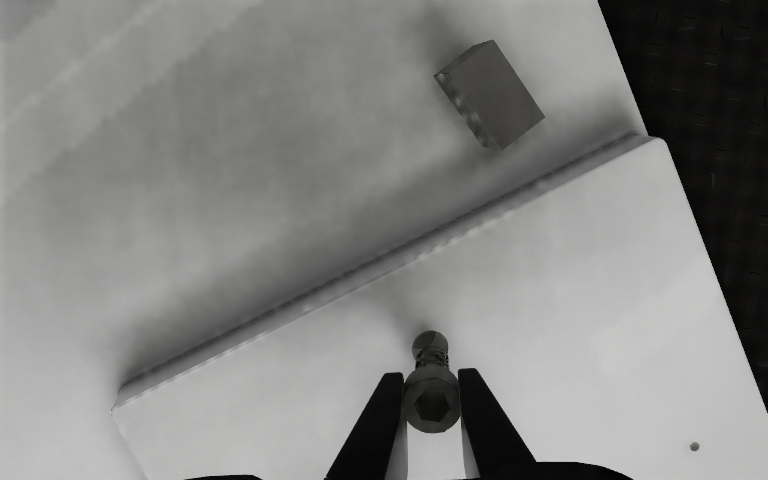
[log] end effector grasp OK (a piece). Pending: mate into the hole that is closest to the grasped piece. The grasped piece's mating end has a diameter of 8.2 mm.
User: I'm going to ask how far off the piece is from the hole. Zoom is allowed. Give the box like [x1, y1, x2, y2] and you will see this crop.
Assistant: [390, 330, 490, 430]
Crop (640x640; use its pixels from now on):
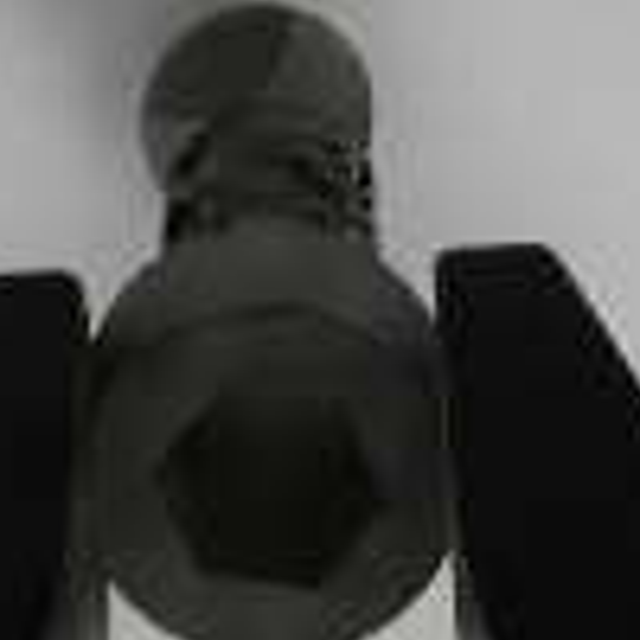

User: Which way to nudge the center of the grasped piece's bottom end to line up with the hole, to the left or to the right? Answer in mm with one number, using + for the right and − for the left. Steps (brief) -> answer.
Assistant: Leading end at (271, 199), hole at (257, 118)
Gap along the axis ≈ 1.1 mm
Pushed straight in, it lands at (265, 190)
Its miss has a component of 9.1 px to the right
Scale that way ≈ 25.41 px/mm
Offset = 9.1 / 25.41 = 0.4 mm
=> -0.4

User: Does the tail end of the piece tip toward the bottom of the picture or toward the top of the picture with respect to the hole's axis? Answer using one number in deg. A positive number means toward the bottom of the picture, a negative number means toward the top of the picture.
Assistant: 1

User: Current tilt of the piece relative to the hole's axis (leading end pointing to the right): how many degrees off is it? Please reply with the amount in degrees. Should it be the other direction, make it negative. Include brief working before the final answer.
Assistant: Leading end at (271, 199)
20 mm back along its center line: (269, 393)
If it were straight, that would be at (396, 379)
The difference has a component of 124.1 px to the left
At about 28.32 px/mm, that's 124.1 / 28.32 = 4.4 mm
Its tail end leans asin(4.4 / 20) = 13° that way, so its leading end points to the right
=> 13

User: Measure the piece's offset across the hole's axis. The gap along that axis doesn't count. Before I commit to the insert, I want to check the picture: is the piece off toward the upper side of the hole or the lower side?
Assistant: It's off toward the lower side in the picture.

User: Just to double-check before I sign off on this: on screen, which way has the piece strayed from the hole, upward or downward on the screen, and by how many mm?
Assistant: Downward, 2.9 mm
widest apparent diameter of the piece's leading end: 215 px
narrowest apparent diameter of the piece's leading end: 202 px
